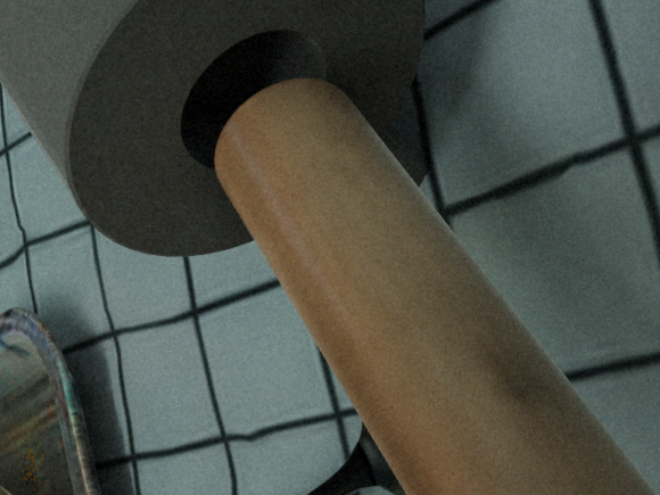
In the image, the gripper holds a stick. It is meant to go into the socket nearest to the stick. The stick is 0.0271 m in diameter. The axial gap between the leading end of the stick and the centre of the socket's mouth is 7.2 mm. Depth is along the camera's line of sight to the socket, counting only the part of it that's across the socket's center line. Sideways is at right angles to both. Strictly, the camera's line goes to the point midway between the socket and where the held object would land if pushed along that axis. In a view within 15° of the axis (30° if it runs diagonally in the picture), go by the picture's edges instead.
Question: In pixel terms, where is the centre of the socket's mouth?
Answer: (255, 102)
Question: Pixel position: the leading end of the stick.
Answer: (283, 139)
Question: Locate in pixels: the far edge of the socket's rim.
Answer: (289, 142)
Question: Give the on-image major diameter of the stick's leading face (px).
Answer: 153 px
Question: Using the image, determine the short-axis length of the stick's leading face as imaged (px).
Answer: 109 px
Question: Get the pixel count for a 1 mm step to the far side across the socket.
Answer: 3.7
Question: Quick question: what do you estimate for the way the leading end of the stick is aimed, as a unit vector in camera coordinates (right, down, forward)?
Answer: [-0.36, -0.65, 0.67]
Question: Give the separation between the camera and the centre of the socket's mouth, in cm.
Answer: 21.6 cm
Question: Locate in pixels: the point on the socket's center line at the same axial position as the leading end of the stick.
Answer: (275, 125)
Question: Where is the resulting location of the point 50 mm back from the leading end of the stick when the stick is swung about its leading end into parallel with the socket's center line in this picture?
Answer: (447, 331)
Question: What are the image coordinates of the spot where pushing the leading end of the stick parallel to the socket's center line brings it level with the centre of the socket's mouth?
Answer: (263, 116)
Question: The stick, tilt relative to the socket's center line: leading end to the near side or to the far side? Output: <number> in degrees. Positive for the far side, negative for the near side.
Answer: 6
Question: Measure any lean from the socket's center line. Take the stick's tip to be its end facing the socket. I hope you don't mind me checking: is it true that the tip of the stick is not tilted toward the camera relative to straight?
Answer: Yes
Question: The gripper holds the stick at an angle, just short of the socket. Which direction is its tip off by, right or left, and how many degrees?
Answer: Right, 4 degrees
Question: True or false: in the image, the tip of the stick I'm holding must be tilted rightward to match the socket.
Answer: False
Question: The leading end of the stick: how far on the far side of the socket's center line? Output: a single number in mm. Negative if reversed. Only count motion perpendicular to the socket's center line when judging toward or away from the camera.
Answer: 4.2
